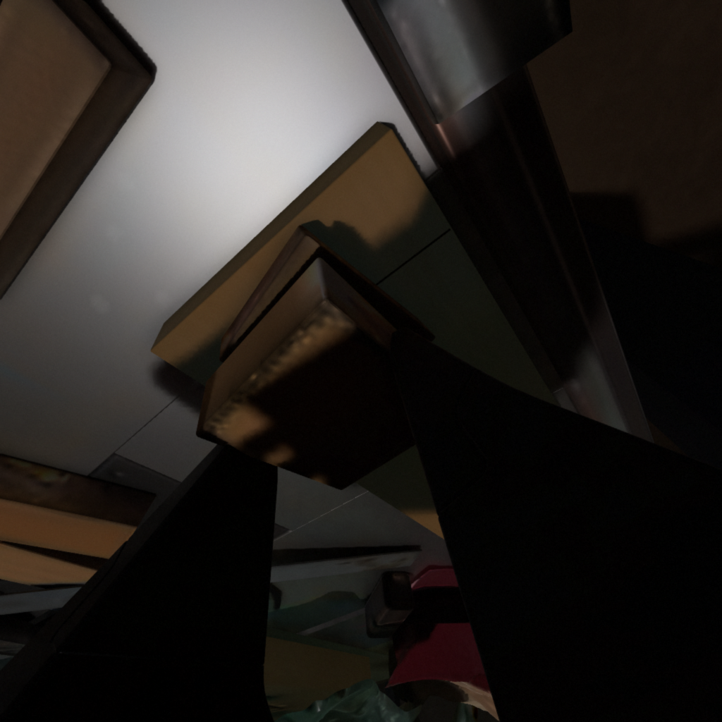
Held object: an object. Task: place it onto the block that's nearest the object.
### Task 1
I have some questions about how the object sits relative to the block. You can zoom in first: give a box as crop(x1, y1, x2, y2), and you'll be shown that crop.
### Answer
crop(110, 140, 540, 570)
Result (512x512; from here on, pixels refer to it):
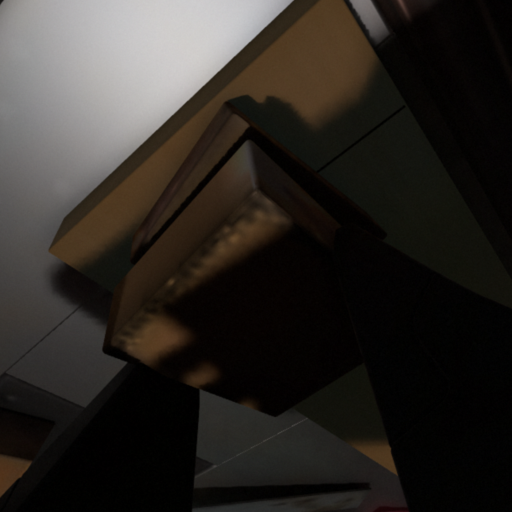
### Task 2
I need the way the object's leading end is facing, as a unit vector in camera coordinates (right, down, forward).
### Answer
[-0.11, -0.61, 0.78]
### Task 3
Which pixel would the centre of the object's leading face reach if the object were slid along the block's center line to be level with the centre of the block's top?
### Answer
(259, 254)
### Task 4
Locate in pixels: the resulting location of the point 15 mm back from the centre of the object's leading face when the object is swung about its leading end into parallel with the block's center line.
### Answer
(258, 323)
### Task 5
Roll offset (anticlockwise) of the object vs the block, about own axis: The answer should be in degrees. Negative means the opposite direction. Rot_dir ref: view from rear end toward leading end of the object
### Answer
-6
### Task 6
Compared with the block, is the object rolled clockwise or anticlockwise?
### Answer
Clockwise
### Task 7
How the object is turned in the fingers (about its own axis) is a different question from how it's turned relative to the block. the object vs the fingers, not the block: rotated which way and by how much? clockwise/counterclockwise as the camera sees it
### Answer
counterclockwise, 10°
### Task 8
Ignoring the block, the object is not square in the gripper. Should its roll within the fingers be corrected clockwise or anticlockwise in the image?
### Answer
Clockwise
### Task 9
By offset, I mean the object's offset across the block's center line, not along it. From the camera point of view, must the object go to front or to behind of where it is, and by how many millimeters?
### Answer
To front, 1 mm
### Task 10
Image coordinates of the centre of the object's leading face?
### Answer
(259, 276)
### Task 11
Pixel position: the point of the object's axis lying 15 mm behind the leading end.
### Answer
(260, 324)
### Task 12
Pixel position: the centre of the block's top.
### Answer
(259, 249)
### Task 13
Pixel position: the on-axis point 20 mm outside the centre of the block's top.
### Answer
(258, 304)
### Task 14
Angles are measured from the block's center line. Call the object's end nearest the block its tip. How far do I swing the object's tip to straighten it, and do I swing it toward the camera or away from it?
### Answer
2°, away from the camera
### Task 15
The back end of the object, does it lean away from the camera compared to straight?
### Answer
Yes
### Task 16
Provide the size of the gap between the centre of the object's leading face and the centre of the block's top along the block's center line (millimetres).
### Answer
9 mm
